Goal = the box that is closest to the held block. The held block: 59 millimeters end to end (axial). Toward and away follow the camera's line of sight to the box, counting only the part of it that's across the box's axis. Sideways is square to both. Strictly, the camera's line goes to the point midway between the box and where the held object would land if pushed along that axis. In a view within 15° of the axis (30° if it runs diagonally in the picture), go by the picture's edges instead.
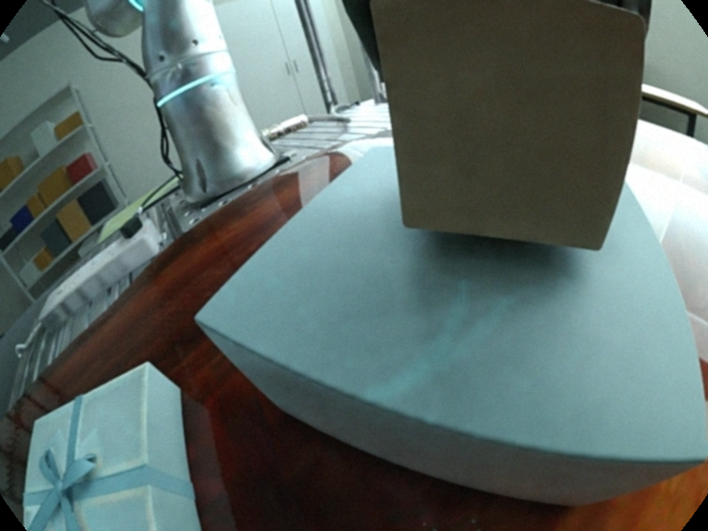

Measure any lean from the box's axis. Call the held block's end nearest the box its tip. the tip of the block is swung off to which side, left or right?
left
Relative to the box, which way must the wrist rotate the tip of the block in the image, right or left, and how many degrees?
Right, 3.6 degrees
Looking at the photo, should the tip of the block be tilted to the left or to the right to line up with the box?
To the right.
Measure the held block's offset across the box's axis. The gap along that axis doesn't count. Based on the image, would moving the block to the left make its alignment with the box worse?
No
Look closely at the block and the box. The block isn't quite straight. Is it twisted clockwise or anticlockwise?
anticlockwise
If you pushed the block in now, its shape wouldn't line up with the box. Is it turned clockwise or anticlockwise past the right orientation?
It's turned anticlockwise past it.
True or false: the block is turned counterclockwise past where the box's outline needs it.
True
